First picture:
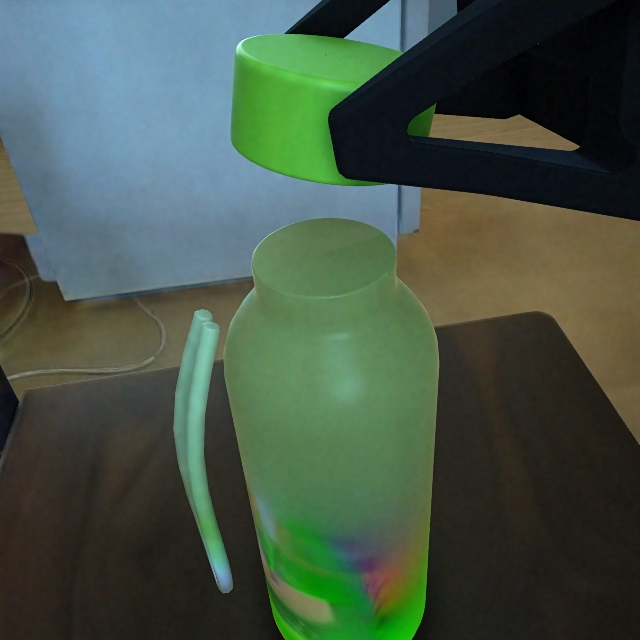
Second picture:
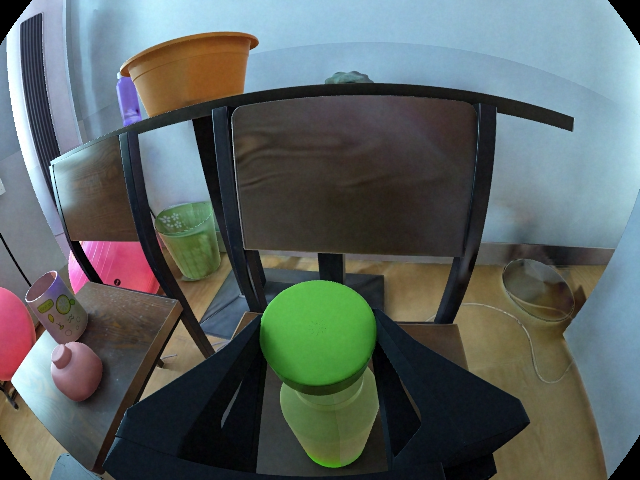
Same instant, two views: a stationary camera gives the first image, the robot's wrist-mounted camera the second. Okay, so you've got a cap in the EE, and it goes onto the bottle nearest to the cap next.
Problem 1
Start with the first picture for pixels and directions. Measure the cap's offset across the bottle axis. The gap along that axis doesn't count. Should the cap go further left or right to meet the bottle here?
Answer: left

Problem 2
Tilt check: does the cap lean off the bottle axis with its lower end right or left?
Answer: left

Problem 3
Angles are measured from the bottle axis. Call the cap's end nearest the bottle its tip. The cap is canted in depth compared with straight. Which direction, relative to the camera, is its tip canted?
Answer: Toward the camera

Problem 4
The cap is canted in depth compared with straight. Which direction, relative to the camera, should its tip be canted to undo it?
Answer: Away from the camera

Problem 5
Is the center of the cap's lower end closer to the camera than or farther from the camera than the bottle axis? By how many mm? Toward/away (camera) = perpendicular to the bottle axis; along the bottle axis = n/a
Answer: 1.6 mm closer
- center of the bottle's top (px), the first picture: (323, 253)
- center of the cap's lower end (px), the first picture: (327, 148)
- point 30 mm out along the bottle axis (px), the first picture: (316, 153)
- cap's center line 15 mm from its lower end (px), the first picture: (335, 87)
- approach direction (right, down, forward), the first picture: [0.06, 0.78, 0.63]
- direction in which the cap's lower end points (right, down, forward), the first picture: [-0.13, 0.82, 0.56]
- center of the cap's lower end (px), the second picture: (319, 346)
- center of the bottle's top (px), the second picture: (327, 372)
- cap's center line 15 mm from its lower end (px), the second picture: (318, 334)
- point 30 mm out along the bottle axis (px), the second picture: (324, 344)
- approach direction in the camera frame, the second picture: [0.07, 0.83, 0.55]
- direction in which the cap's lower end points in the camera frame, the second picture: [0.04, 0.70, 0.71]
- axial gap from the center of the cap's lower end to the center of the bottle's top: 31.9 mm
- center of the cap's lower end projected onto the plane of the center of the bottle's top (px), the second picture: (323, 375)
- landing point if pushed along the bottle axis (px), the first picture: (333, 255)

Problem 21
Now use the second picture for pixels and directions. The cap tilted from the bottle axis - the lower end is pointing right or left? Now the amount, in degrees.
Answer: 0°
